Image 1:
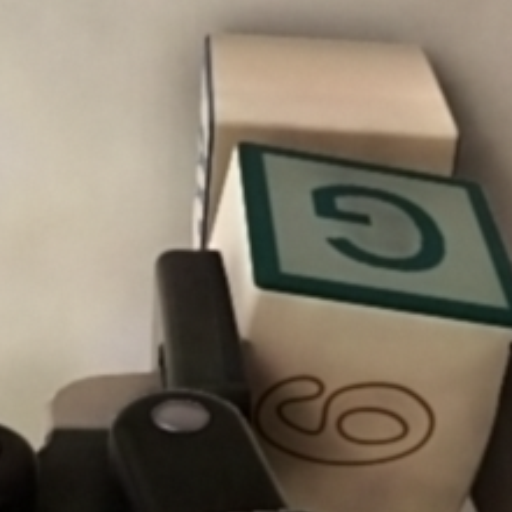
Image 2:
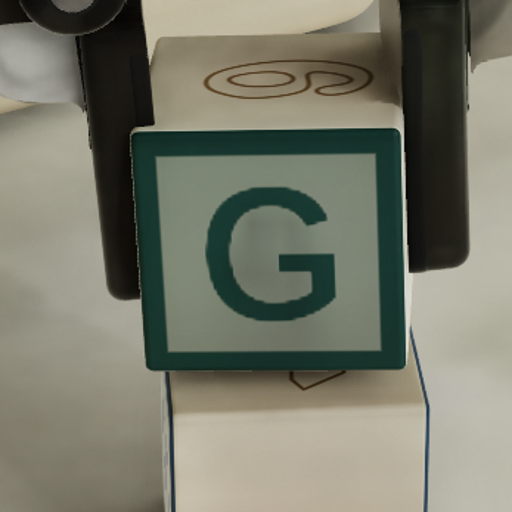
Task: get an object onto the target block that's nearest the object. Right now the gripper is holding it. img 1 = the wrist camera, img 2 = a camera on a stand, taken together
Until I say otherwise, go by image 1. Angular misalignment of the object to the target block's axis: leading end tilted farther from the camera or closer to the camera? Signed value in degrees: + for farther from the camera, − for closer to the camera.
-4.4

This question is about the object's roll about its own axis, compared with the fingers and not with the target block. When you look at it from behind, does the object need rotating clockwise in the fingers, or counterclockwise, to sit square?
counterclockwise

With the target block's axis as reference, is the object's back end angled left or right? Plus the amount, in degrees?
right, 0.6°

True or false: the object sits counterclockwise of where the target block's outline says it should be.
False.

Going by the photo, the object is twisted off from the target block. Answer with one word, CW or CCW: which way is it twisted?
CW

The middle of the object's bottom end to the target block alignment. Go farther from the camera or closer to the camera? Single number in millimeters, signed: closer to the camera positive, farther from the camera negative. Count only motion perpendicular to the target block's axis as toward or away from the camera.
2.0

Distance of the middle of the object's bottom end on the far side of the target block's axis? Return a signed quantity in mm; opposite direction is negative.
2.0

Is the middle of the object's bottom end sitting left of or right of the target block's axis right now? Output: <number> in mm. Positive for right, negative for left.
0.0

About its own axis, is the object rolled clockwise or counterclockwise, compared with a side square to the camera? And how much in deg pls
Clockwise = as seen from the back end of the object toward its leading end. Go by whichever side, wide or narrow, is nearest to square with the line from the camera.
clockwise, 24.4°

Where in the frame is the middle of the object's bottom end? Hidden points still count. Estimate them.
(329, 265)

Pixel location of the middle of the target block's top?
(324, 239)

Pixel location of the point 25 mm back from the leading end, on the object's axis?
(354, 394)

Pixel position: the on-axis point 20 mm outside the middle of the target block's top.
(340, 326)

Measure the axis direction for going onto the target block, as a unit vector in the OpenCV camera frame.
[0.06, -0.45, 0.89]

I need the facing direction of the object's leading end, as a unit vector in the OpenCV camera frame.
[0.03, -0.52, 0.86]

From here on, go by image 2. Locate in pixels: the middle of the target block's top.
(289, 344)

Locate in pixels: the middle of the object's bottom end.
(283, 315)

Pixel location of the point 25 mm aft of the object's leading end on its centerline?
(275, 119)

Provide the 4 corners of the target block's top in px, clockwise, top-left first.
(155, 287), (402, 276), (432, 406), (167, 418)

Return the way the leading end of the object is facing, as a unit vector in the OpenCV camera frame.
[0.07, 0.89, 0.45]

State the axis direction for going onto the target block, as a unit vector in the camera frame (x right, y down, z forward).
[0.03, 0.86, 0.51]

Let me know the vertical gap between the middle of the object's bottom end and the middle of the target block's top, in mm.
2.9 mm

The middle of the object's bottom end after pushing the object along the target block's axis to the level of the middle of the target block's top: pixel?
(283, 336)

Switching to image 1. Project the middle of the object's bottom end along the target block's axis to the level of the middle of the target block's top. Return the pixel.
(327, 254)

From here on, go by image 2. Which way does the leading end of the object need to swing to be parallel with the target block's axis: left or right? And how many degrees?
left, 2.1°

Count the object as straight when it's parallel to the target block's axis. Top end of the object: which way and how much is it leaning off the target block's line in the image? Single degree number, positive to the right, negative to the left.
-2.1°
